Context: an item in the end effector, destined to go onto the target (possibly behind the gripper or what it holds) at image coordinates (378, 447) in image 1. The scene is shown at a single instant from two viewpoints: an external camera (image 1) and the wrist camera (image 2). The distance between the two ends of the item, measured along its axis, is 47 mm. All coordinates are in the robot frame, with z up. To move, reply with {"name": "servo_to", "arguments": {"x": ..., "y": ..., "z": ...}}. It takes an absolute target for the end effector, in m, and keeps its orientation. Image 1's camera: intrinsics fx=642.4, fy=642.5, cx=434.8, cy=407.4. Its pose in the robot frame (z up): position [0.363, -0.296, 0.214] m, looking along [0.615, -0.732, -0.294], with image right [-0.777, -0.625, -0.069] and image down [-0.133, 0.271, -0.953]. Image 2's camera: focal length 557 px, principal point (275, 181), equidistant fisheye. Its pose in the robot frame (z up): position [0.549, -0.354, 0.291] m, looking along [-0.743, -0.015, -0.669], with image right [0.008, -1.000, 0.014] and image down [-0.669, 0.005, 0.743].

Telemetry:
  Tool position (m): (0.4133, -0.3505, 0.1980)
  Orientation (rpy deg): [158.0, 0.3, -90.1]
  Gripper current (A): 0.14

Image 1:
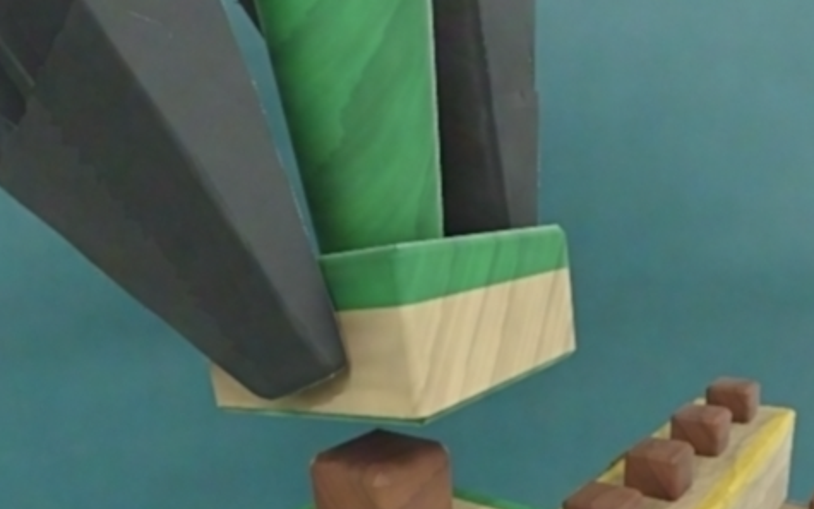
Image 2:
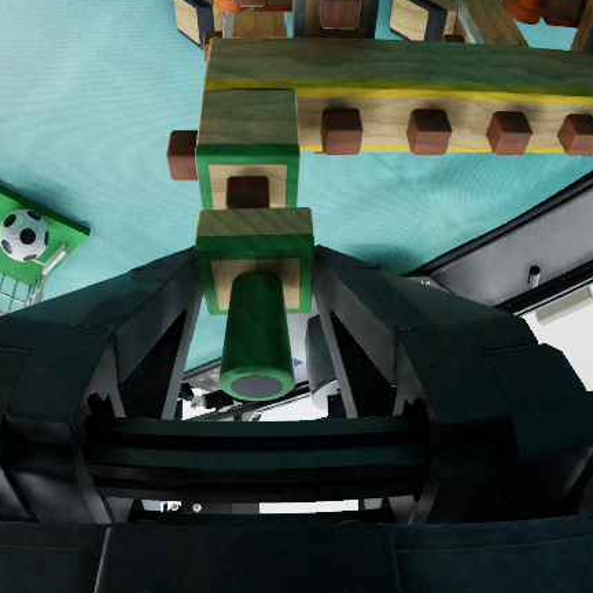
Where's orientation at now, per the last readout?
[158.0, 0.3, -90.1]
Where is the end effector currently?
(0.4133, -0.3505, 0.1980)
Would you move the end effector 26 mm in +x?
{"name": "servo_to", "arguments": {"x": 0.4393, "y": -0.3505, "z": 0.1980}}
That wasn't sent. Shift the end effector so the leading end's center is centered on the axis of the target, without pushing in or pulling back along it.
{"name": "servo_to", "arguments": {"x": 0.4154, "y": -0.3476, "z": 0.1980}}
